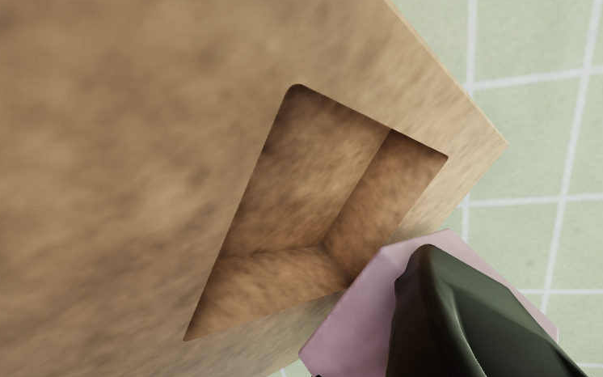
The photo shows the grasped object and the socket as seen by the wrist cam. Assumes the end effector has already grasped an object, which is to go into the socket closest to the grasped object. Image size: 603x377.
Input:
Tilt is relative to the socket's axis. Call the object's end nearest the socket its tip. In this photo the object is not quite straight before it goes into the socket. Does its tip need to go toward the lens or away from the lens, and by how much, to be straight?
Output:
Away from the lens, 3°

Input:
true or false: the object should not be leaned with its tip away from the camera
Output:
false

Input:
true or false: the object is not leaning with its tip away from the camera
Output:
true

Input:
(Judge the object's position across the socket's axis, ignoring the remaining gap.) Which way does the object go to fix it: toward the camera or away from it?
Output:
Toward the camera, 24 mm.

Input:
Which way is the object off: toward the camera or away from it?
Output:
Away from the camera, 24 mm.
